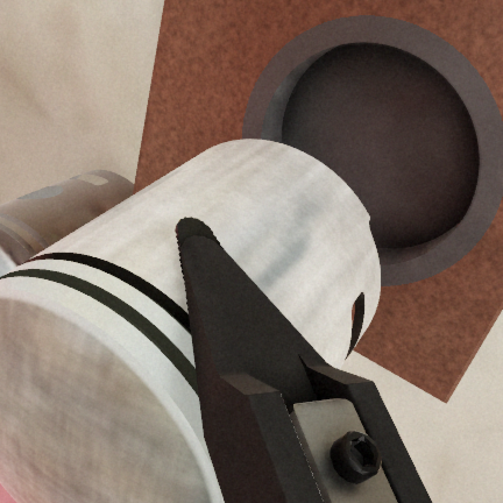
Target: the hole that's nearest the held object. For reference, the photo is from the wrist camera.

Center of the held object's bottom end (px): (266, 254)
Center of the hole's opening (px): (359, 160)
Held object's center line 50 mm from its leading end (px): (139, 378)
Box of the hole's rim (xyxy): [260, 43, 479, 265]
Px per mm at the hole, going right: 3.7
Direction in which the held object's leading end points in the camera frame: [0.52, -0.44, 0.73]
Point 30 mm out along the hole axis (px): (309, 195)
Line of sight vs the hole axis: 26°
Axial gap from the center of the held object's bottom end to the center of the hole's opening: 3.60 cm
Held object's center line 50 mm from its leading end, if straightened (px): (129, 359)
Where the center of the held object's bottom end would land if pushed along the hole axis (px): (330, 206)
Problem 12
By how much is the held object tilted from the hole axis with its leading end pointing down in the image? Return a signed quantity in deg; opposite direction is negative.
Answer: -4
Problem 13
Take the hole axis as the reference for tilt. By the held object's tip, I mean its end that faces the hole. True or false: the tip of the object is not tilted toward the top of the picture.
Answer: False
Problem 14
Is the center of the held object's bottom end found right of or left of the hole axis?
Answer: Left
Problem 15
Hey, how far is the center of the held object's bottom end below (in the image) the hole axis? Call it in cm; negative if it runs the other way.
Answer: 1.43
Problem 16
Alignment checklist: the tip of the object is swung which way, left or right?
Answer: left
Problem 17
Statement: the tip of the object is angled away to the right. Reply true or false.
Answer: false
